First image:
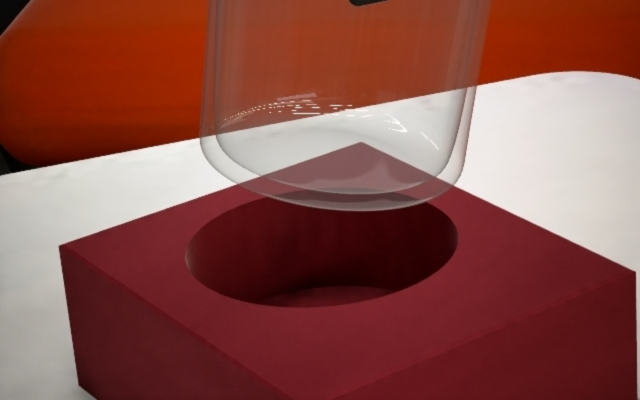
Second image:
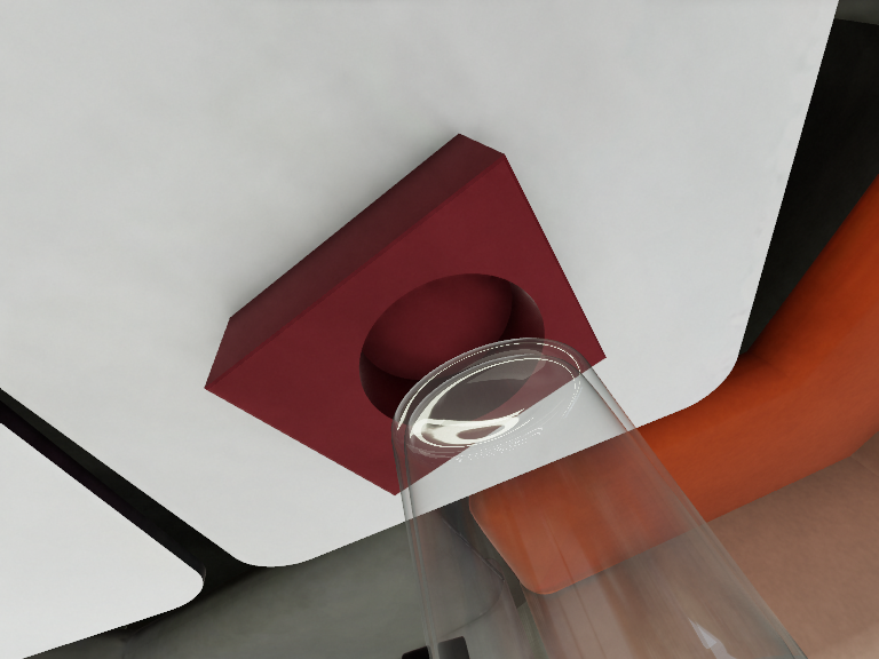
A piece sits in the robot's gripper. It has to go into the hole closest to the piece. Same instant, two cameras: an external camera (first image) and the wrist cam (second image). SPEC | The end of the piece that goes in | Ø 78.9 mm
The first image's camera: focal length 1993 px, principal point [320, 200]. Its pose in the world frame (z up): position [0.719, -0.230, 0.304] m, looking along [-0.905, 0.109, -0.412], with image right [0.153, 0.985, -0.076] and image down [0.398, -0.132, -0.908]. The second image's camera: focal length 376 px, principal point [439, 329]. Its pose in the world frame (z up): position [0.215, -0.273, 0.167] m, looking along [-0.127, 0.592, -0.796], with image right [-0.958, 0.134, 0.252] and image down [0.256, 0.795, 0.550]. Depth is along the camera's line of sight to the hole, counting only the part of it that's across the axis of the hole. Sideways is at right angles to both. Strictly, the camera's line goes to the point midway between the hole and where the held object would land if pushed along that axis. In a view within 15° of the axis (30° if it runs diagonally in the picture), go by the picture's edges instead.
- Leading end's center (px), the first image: [330, 162]
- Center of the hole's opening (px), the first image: [321, 243]
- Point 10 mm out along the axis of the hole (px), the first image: [319, 213]
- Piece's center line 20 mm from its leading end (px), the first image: [337, 99]
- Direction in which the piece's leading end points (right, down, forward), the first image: [-0.11, 0.91, 0.40]
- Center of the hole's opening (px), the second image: [456, 360]
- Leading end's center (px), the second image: [489, 404]
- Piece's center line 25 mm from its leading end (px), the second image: [514, 464]
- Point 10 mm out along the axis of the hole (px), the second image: [463, 376]
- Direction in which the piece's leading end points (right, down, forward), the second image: [-0.26, -0.69, 0.68]
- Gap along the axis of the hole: 23 mm
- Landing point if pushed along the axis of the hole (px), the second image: [470, 366]
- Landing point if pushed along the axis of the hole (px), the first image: [335, 233]

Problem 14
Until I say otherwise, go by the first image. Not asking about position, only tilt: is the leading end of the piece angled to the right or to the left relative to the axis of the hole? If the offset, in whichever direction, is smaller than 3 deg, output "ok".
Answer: Left

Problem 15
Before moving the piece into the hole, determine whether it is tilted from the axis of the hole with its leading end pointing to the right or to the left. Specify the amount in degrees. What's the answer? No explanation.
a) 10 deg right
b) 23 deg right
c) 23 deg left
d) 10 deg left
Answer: d

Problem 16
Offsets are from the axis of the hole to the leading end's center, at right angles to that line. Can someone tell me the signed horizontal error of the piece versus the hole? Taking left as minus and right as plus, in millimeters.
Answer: +4 mm

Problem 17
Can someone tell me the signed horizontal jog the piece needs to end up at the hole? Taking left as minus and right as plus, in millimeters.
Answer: -4 mm

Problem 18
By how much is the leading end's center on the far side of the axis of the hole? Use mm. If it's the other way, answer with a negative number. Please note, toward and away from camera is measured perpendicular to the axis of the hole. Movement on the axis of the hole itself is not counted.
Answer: 6

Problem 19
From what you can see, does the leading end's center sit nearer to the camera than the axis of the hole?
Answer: No
